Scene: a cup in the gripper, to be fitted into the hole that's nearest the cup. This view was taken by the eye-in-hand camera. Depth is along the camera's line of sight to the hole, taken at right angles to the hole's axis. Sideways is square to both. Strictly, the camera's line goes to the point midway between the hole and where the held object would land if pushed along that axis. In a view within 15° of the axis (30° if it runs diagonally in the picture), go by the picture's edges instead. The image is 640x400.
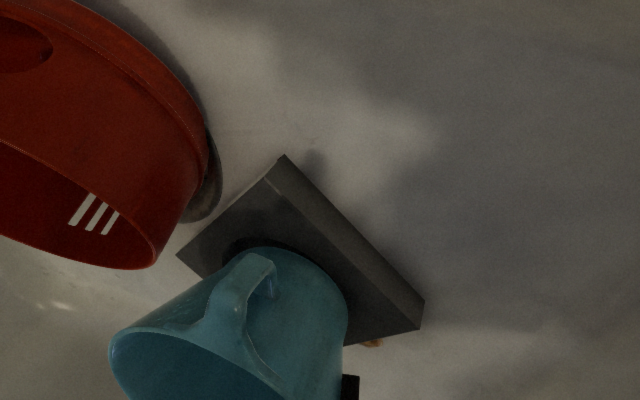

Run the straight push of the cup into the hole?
No. Swing the cup's tail end 6 degrees away from the camera, pivoting on its leading end. Shift the cup 5.0 mm left and 3.7 mm away from the camera. Then slide it straight in.
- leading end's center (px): (287, 296)
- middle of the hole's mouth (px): (280, 288)
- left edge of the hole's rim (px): (222, 254)
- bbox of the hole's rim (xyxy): [221, 236, 345, 331]
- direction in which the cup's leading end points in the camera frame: [0.35, -0.50, 0.79]
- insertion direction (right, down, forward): [0.36, -0.58, 0.73]
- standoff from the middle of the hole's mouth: 4.3 mm
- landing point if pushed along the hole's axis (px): (290, 289)
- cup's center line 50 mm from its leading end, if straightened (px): (236, 388)
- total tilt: 6 degrees
